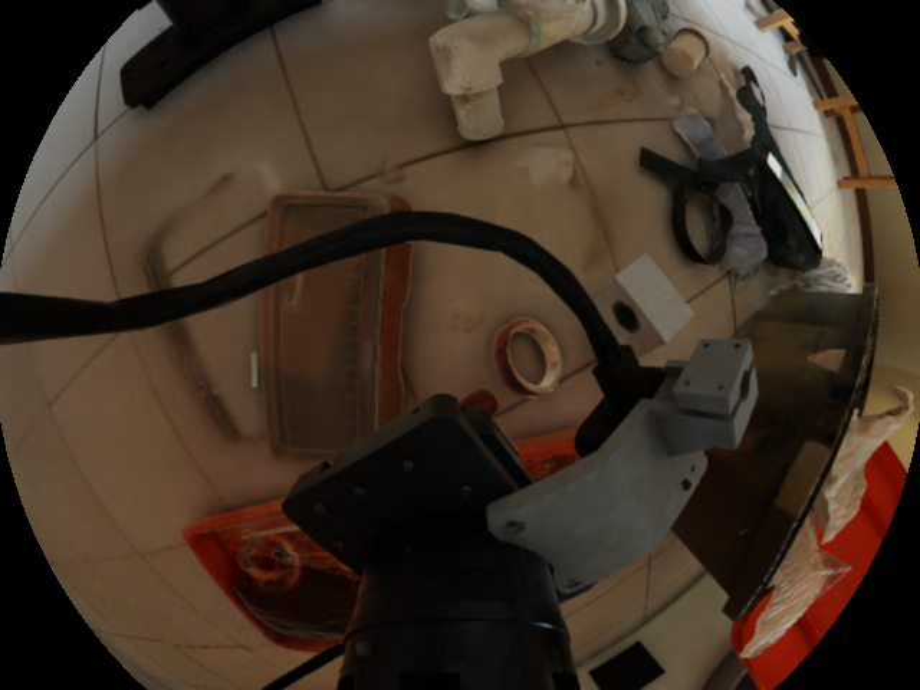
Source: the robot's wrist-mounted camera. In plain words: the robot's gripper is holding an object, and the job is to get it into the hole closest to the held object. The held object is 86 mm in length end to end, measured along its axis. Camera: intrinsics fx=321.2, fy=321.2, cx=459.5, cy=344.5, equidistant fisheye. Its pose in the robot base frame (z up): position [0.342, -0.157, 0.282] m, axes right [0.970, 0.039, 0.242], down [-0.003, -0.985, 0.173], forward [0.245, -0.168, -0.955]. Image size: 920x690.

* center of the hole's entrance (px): [625, 317]
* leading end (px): [493, 395]
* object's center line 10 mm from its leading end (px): [479, 406]
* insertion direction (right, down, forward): [0.83, -0.55, 0.11]
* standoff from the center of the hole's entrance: 100.9 mm
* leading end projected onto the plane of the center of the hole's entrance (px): [616, 305]
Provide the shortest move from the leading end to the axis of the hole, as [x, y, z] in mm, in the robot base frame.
[4.8, -7.3, 4.8]
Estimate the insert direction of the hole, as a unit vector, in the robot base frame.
[0.83, 0.55, 0.00]
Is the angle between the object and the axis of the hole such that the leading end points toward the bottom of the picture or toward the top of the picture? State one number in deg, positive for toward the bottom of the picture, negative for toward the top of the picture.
-5
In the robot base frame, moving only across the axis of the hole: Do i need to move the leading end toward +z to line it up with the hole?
yes
